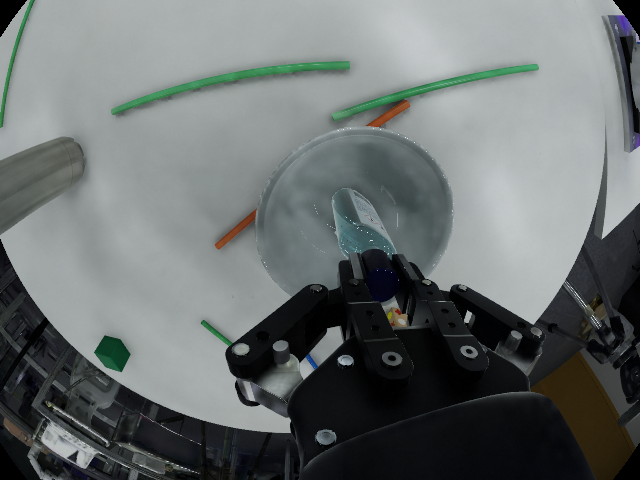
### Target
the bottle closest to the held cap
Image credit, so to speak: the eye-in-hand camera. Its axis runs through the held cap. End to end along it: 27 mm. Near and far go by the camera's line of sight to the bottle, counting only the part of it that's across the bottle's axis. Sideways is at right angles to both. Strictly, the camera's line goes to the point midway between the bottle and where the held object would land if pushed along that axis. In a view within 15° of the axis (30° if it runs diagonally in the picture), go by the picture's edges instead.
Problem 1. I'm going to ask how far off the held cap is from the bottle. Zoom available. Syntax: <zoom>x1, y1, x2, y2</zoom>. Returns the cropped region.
<zoom>310, 210, 410, 310</zoom>
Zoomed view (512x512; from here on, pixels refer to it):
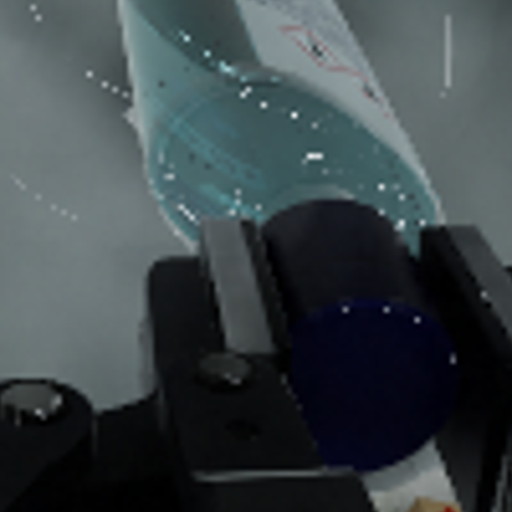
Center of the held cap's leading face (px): (322,278)
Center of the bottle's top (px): (311,230)
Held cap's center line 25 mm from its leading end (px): (356,388)
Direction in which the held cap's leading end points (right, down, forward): [0.02, -0.42, 0.91]
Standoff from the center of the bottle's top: 11 mm
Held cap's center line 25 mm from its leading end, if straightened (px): (363,400)
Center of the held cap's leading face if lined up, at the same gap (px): (326,276)
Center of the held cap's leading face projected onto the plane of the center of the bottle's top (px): (306,233)

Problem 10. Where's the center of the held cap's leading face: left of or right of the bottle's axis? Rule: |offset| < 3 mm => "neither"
neither

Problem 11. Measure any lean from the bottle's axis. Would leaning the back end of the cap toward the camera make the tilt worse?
Yes

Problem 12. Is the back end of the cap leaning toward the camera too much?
Yes
